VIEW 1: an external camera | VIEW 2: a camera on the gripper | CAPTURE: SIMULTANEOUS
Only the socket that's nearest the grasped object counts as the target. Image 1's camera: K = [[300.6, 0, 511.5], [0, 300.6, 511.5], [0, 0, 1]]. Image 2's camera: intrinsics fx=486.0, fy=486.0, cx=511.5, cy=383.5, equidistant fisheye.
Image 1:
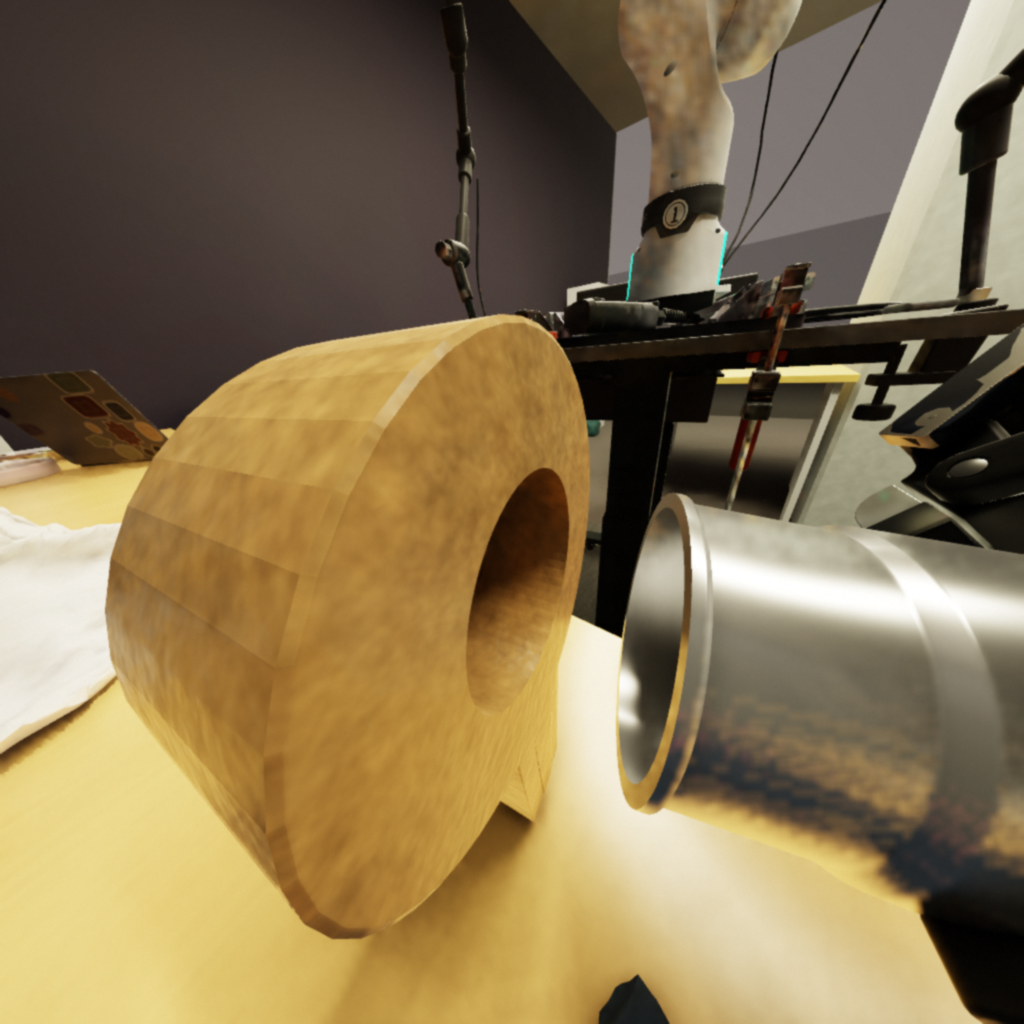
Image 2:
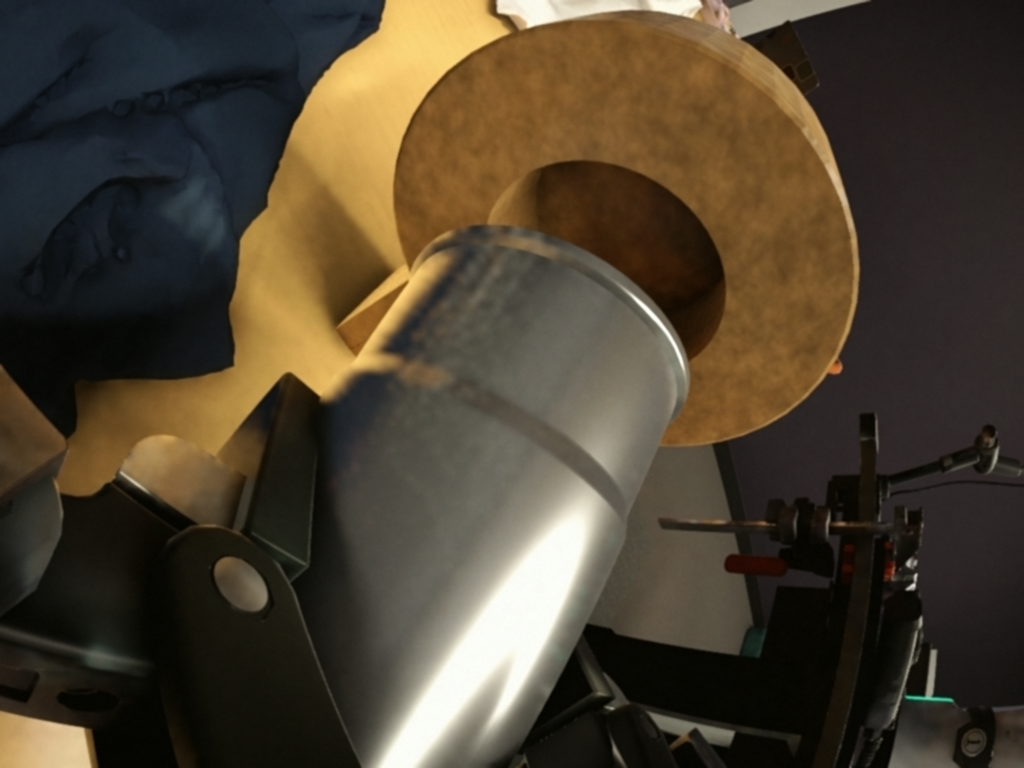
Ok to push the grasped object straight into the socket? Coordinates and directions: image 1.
No. Swing the grasped object's rear end 10 degrees toward the camera, pivoting on its leading end. Shift the grasped object 3 mm up in the image. Then push it straight in.
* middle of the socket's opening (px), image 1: [534, 584]
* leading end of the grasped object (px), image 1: [642, 627]
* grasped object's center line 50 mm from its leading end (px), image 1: [963, 713]
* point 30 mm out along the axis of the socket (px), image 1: [666, 621]
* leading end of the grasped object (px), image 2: [541, 347]
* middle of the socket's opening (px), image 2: [597, 281]
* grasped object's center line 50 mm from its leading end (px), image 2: [405, 586]
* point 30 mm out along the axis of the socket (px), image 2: [544, 369]
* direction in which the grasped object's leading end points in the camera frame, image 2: [0.45, -0.78, 0.44]
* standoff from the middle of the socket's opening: 26 mm
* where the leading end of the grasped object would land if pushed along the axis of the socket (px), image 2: [587, 275]
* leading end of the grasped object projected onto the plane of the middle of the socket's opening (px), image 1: [530, 595]

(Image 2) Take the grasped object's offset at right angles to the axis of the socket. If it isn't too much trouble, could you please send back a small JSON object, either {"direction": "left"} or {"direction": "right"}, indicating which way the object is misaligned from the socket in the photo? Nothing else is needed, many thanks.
{"direction": "left"}

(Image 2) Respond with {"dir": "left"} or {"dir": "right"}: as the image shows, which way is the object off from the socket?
{"dir": "left"}
